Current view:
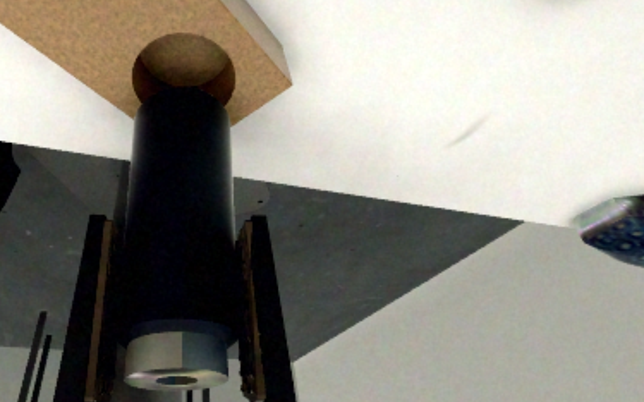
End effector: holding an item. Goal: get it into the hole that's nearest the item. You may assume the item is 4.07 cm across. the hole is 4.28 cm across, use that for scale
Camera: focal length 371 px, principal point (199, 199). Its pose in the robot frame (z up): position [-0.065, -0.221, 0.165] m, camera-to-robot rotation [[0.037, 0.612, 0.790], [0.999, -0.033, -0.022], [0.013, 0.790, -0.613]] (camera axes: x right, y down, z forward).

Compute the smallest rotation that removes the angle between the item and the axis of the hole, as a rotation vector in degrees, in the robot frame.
[0, -1, 0]
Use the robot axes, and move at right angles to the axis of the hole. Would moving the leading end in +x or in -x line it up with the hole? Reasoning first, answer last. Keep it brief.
Move right ≈ 0.2 mm, along [0.09, 1.00, 0.00]
Move away from the camera ≈ -13.8 mm, along [1.00, -0.09, 0.00]
x: 0.2 × 0.09 + -13.8 × 1.0 = -13.8 mm
Final answer: -x
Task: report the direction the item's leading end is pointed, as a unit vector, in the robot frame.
[-0.01, -0.01, -1.00]
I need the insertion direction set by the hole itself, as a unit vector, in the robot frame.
[0.00, 0.00, -1.00]
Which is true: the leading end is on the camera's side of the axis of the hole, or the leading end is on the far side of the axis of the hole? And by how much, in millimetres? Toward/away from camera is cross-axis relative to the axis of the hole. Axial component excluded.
13.8 mm to the far side
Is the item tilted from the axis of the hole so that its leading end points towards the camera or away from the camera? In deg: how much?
1 degree towards
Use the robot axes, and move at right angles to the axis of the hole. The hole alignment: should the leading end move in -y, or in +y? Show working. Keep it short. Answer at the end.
Move right ≈ 0.2 mm, along [0.09, 1.00, 0.00]
Move away from the camera ≈ -13.8 mm, along [1.00, -0.09, 0.00]
y: 0.2 × 1.0 + -13.8 × -0.09 = 1.4 mm
Final answer: +y
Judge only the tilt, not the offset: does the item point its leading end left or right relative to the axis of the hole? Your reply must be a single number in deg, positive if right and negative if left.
0
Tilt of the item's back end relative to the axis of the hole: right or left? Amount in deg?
0 degrees
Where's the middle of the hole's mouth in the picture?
(183, 82)
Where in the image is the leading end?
(182, 123)
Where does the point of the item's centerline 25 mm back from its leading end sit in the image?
(182, 166)
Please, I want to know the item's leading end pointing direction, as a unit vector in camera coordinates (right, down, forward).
[-0.02, -0.80, 0.60]
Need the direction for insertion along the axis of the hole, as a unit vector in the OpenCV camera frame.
[-0.01, -0.79, 0.61]
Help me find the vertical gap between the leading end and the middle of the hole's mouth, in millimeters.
9.3
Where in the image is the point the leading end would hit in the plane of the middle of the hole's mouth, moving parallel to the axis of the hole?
(182, 109)
